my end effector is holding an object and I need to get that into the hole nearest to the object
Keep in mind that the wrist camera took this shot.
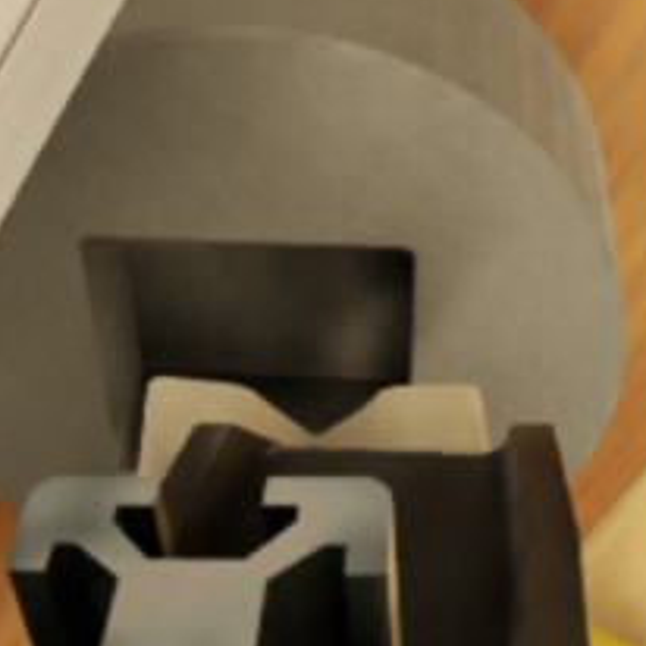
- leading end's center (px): (311, 498)
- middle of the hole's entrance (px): (256, 368)
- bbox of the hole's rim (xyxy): [77, 235, 420, 480]
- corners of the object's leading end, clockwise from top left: (148, 373), (485, 382), (448, 602), (158, 599)
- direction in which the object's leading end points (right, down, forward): [-0.06, -0.67, 0.74]
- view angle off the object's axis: 44 degrees
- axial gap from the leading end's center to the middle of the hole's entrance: 1.82 cm
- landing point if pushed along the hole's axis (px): (325, 348)
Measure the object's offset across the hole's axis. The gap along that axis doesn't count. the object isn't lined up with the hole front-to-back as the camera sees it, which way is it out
forward, toward the camera
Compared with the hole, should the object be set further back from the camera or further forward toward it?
Further back
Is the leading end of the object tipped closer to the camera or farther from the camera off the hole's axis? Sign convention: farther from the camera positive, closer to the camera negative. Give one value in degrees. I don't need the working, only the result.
+4
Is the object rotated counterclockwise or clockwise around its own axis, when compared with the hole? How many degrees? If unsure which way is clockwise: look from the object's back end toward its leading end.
clockwise, 3 degrees
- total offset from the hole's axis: 0.68 cm
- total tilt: 6 degrees
